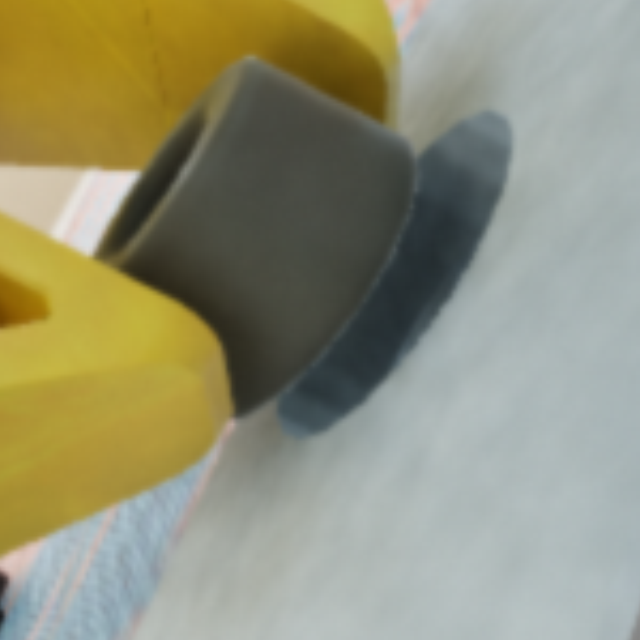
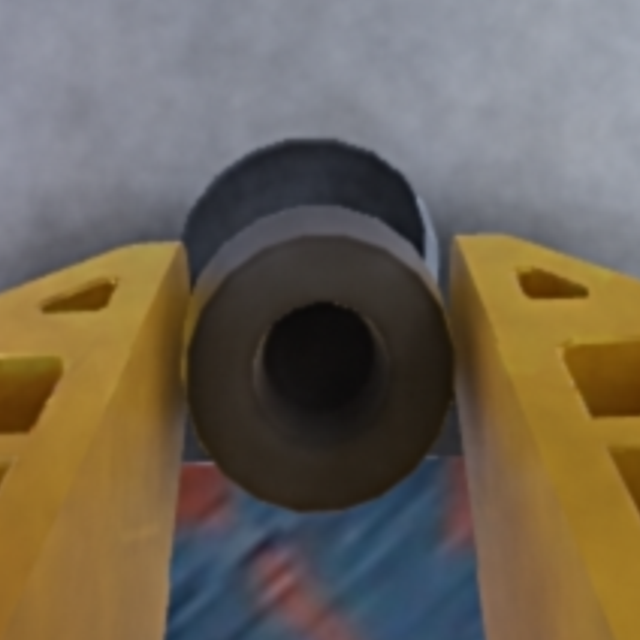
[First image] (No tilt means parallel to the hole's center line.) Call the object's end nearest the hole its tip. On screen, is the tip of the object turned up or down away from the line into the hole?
down
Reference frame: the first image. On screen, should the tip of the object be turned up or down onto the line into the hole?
up
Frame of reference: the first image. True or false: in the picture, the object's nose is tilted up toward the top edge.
False
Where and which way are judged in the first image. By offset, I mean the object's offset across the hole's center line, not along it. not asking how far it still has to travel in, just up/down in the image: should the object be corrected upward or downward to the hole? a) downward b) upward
b
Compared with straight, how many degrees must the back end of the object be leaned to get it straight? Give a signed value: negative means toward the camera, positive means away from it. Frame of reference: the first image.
+4°
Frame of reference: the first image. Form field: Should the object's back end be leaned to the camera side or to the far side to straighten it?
The back end should be leaned 4° to the far side.
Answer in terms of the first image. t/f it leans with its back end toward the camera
true
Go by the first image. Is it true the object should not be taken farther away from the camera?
Yes
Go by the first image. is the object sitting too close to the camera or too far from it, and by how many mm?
too far from the camera, 4.8 mm
